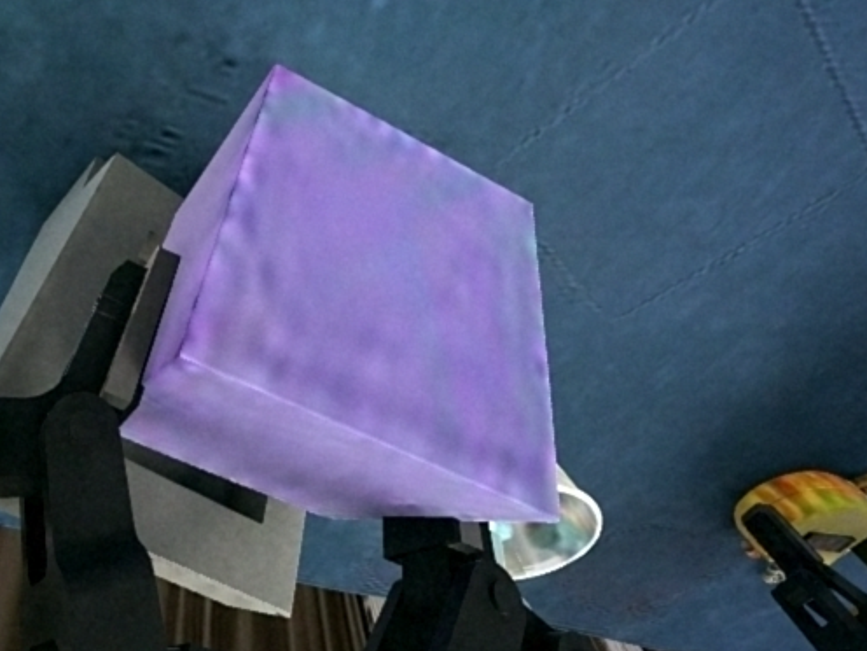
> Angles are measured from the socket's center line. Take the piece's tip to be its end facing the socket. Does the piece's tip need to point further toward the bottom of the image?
No

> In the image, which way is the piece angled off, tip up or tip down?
Tip down

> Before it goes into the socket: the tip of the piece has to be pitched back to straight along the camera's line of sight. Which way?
Toward the lens

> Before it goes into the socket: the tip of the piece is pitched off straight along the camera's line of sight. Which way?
Away from the lens

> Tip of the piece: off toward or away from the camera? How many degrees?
Away, 13°
